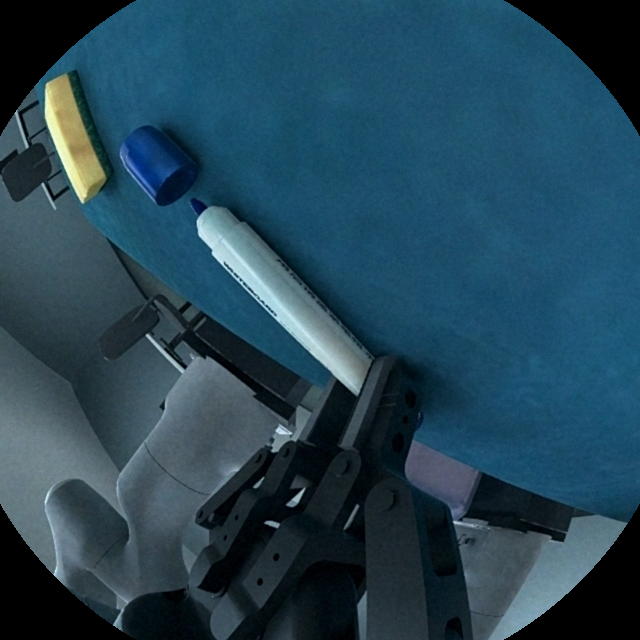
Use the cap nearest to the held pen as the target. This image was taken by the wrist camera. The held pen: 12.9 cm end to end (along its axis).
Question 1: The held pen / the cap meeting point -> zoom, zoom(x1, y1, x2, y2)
zoom(130, 140, 240, 250)
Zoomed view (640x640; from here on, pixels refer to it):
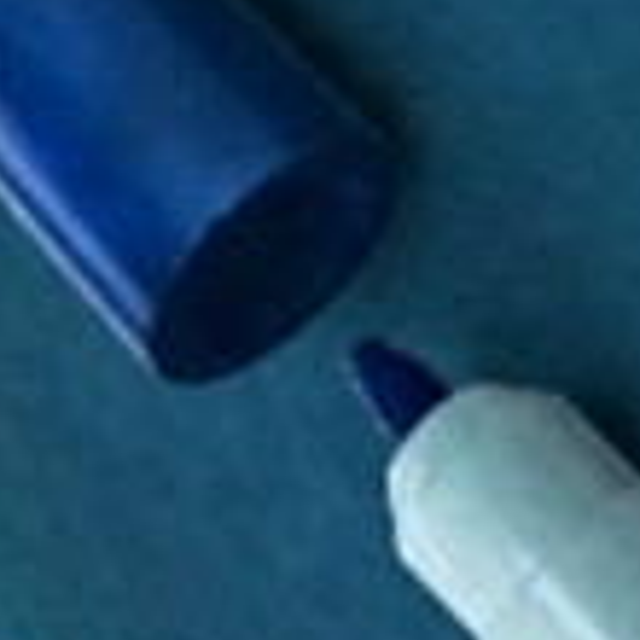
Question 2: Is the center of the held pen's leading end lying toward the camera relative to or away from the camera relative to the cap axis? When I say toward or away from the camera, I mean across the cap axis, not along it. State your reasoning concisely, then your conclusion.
Leading end at [360, 349], cap at [280, 268]
Gap along the axis ≈ 7.1 mm
Pushed straight in, it lands at [293, 277]
Its miss has a component of 16.1 px away from the camera
Scale that way ≈ 7.03 px/mm
Offset = 16.1 / 7.03 = 2.3 mm
Answer: away
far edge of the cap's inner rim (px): [311, 302]
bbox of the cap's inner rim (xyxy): [188, 179, 369, 355]
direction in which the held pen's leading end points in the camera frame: [-0.67, -0.69, -0.26]
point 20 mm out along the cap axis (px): [483, 484]
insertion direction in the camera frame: [-0.66, -0.69, -0.28]
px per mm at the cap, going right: 17.0
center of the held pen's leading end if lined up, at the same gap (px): [348, 340]
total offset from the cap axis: 2.3 mm
